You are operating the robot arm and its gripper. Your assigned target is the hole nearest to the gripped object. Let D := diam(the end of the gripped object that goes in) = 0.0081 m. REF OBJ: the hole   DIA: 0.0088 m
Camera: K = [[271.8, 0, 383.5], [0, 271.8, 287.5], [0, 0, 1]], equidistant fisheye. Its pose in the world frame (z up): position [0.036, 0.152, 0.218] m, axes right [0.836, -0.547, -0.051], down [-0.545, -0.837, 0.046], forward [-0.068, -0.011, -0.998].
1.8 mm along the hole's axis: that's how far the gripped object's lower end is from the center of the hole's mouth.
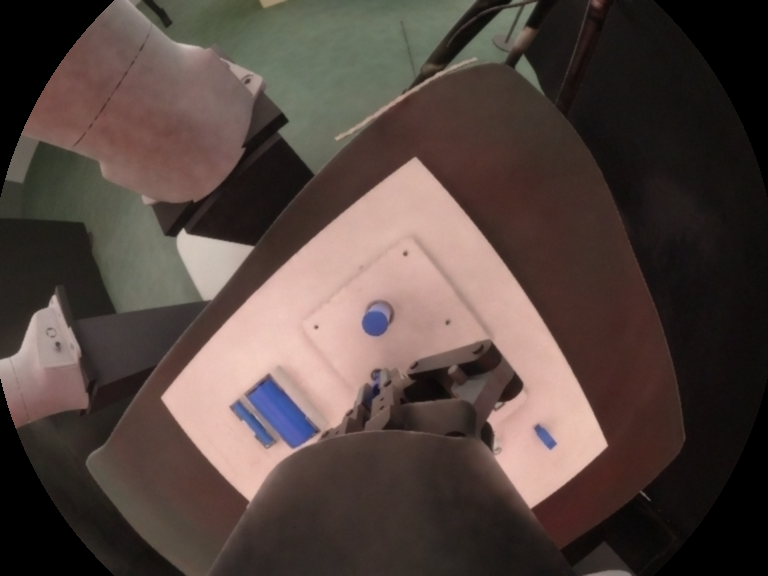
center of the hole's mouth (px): (378, 375)
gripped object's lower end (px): (379, 376)
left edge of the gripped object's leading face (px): (374, 375)
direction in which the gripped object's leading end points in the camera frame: [-0.06, -0.04, 1.00]
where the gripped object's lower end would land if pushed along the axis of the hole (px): (379, 375)
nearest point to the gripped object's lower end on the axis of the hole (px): (378, 376)

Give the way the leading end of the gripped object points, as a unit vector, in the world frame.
[-0.10, 0.06, -0.99]

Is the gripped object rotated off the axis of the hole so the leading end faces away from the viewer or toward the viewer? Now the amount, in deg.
Can't tell exactly from this view: probably between 53 degrees toward and 9 degrees away. I'd look again from closer, or from another side.

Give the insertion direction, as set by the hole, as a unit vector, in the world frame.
[0.00, 0.00, -1.00]

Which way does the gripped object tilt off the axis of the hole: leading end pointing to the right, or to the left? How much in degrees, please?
Unclear from this view: somewhere between 39 degrees left and 24 degrees right. I'd look again from closer, or from another side.

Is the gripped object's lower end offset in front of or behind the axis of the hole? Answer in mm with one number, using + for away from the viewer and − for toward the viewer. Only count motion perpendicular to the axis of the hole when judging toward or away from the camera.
-0.4

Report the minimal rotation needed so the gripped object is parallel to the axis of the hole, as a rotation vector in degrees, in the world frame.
[-3, -6, 0]
